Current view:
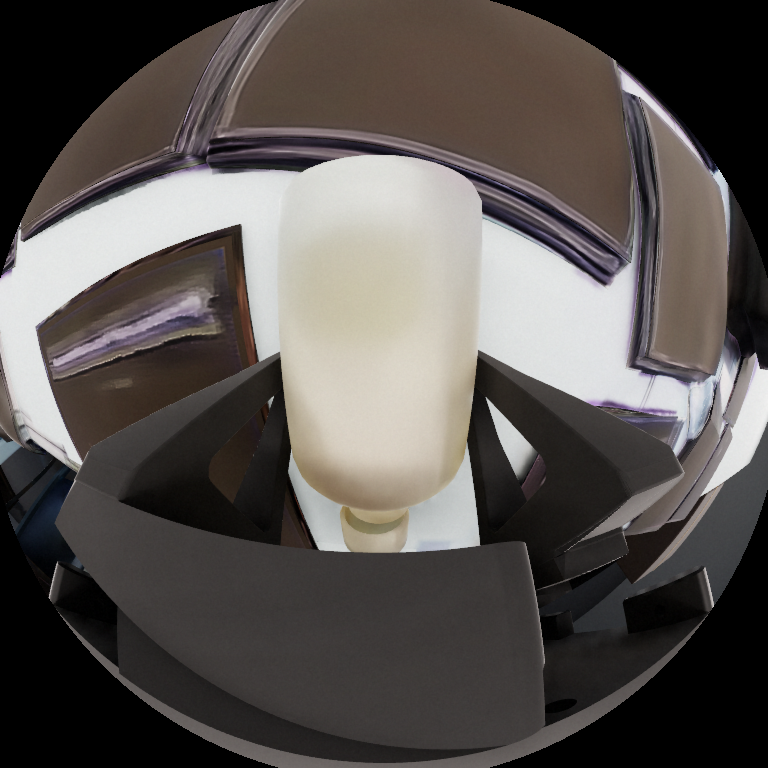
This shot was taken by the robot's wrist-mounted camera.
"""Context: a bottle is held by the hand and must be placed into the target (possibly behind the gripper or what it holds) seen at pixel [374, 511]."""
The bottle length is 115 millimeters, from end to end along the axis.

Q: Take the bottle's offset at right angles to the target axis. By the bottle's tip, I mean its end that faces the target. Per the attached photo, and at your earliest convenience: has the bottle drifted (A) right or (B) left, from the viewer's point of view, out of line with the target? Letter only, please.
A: A
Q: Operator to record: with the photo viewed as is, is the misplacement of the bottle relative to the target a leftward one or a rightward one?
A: Rightward
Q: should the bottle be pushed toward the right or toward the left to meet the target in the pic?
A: toward the left
